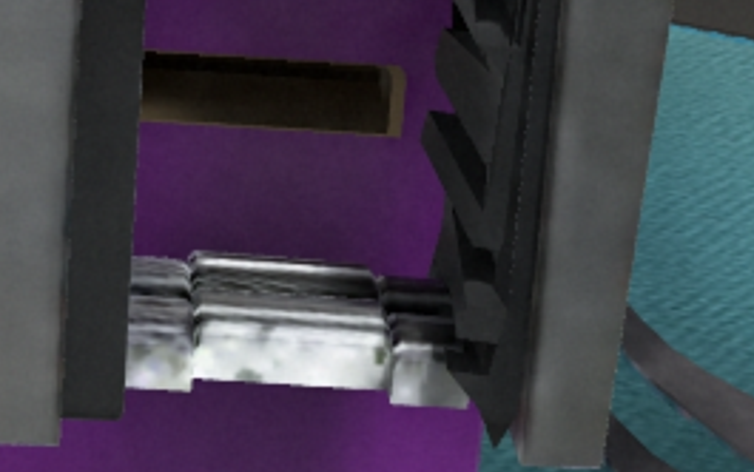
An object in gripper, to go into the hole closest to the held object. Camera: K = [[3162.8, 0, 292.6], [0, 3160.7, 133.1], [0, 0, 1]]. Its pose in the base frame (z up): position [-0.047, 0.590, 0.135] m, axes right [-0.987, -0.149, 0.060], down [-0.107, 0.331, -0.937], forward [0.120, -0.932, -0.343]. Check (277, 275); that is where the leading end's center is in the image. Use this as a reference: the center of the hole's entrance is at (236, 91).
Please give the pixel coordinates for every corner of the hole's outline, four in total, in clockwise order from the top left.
(83, 47), (393, 68), (387, 134), (79, 114)
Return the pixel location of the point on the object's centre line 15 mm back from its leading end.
(291, 365)
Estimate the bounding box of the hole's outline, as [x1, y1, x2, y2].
[79, 47, 393, 134]
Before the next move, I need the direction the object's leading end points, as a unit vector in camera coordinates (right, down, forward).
[-0.05, -0.25, 0.97]
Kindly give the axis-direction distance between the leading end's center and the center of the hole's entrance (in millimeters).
24 mm
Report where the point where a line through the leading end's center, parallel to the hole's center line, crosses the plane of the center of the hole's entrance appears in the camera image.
(268, 122)
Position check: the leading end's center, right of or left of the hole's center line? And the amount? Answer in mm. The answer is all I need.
Right, 2 mm
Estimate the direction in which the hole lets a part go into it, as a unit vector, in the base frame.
[0.18, -0.98, 0.00]
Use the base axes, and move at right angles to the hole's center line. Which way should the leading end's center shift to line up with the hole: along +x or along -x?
+x
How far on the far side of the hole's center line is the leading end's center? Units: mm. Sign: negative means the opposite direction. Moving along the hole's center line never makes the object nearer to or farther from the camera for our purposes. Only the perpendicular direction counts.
2
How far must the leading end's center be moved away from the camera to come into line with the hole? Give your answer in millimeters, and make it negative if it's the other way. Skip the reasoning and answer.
-2
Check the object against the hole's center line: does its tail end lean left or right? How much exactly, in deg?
Right, 2°
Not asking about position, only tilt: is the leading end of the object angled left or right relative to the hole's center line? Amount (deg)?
Left, 2°
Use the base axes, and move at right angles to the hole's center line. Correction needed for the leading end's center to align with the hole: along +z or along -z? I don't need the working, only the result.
+z
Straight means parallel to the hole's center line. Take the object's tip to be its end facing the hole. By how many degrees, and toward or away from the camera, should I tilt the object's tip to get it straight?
6 degrees, toward the camera.
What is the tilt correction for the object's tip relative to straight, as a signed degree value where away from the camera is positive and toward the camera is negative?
-6°
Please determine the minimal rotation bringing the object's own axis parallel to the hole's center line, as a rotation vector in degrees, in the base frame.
[-6, -1, -1]
